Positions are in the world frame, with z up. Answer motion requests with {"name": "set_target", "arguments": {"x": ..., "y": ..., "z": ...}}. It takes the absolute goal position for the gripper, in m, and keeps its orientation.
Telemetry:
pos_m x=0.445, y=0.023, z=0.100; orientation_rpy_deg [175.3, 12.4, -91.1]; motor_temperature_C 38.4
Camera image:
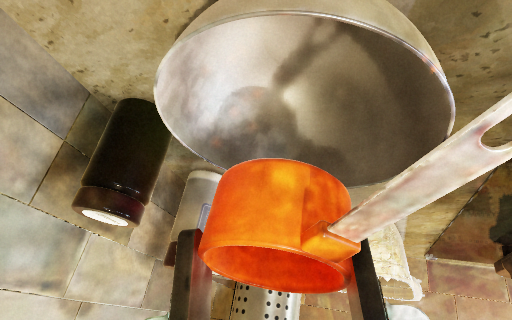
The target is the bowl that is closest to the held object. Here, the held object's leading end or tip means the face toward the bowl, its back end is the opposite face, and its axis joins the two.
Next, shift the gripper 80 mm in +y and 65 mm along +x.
{"name": "set_target", "arguments": {"x": 0.510, "y": 0.103, "z": 0.100}}
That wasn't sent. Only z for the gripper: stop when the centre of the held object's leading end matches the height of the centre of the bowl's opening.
{"name": "set_target", "arguments": {"x": 0.445, "y": 0.023, "z": 0.073}}
